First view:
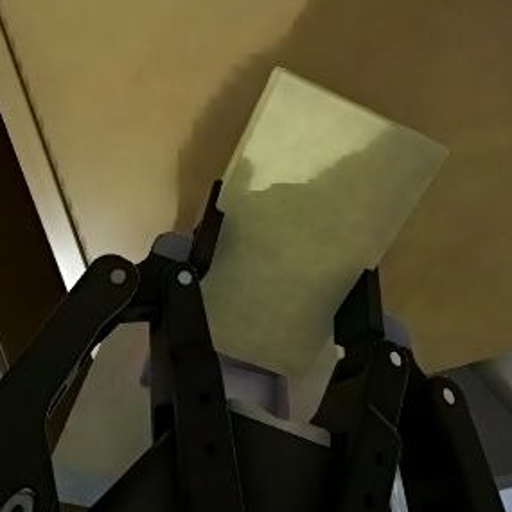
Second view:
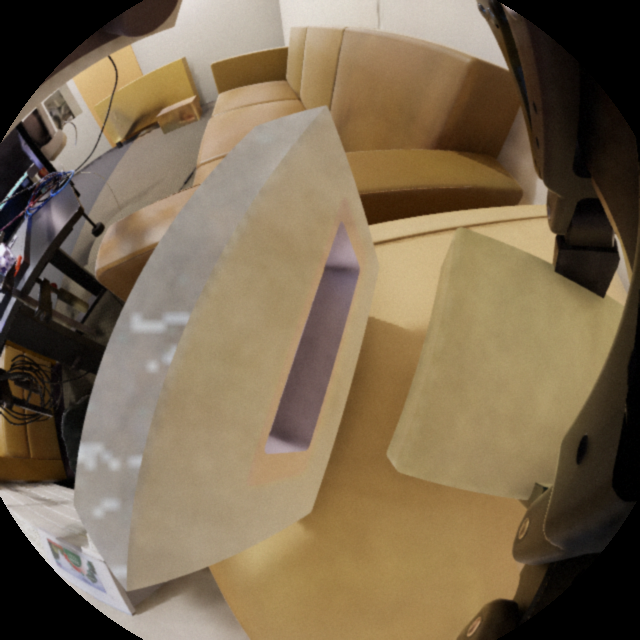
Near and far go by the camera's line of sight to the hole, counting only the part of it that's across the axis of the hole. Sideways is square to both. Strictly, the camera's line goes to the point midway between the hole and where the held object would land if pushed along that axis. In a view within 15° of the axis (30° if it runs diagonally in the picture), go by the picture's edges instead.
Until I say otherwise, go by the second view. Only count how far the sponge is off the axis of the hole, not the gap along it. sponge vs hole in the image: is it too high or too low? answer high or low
high

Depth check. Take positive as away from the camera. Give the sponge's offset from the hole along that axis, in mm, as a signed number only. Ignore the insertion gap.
-1.3

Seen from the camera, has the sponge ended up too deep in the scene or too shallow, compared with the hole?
Too shallow

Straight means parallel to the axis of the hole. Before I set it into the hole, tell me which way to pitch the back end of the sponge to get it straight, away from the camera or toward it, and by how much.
Toward the camera by 9°

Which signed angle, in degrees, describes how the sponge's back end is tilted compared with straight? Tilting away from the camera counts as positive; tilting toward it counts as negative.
+9°

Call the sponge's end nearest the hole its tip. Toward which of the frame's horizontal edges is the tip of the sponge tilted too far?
Toward the top edge

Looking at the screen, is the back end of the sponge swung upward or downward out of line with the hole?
downward
